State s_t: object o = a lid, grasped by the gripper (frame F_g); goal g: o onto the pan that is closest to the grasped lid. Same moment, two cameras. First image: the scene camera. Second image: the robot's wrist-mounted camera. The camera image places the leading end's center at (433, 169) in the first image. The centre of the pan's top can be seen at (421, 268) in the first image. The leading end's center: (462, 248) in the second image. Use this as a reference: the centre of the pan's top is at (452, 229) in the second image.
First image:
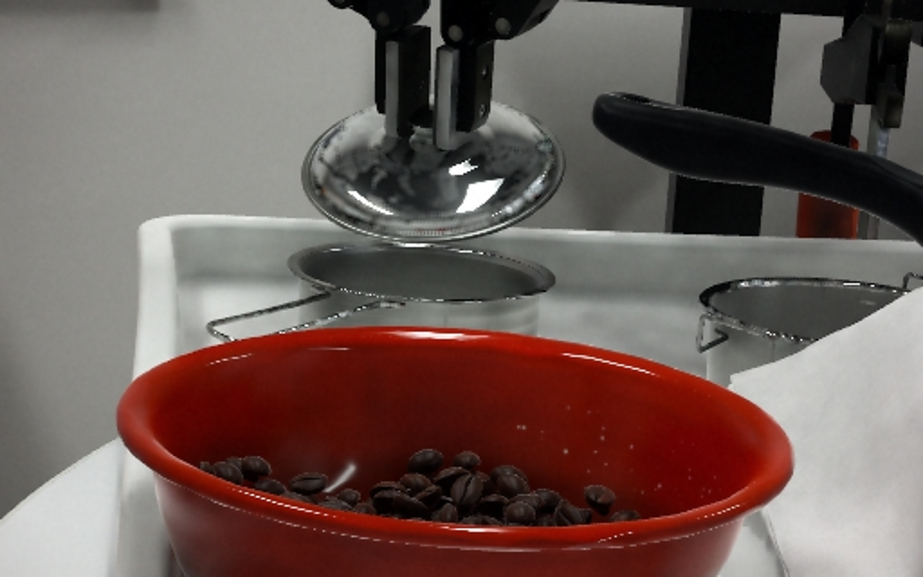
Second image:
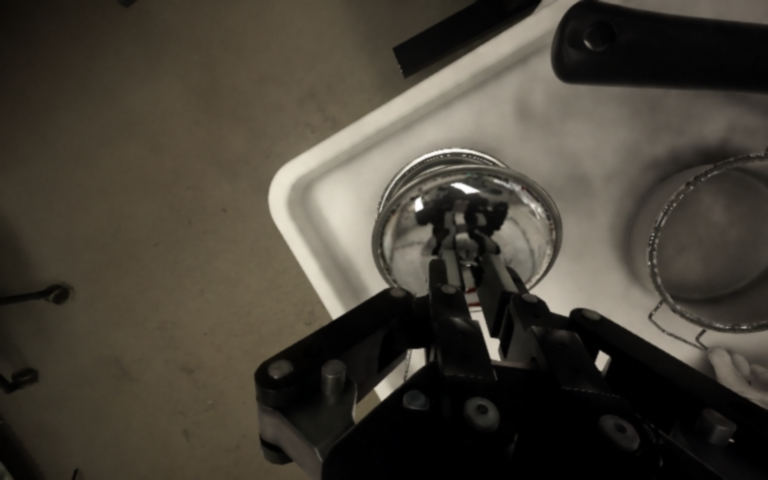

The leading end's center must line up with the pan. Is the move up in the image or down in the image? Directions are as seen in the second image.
Up
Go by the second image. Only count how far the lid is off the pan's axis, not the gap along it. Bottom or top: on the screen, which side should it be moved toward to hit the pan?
top
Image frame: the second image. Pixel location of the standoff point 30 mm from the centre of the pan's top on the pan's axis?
(455, 238)
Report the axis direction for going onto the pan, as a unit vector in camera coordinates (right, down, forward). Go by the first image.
[-0.07, 0.97, 0.23]
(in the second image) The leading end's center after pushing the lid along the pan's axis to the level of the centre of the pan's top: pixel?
(457, 234)
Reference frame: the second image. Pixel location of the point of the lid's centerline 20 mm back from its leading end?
(467, 273)
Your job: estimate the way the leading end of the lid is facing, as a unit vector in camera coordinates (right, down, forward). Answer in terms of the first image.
[0.05, 0.80, 0.60]
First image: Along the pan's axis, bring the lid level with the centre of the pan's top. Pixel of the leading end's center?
(426, 271)
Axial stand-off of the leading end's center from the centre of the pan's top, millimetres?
37.7 mm
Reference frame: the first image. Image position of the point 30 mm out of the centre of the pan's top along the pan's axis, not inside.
(426, 188)
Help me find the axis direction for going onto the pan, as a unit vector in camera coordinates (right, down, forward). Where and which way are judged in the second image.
[0.14, -0.20, 0.97]
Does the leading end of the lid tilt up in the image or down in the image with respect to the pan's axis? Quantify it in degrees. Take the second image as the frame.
Up, 24.3°
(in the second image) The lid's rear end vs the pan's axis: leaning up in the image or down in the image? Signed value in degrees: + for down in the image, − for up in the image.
24.3
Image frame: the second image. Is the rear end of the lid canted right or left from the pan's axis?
Right
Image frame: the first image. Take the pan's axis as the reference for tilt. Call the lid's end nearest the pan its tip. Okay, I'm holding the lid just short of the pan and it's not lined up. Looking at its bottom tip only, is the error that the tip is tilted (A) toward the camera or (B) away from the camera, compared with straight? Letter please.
B
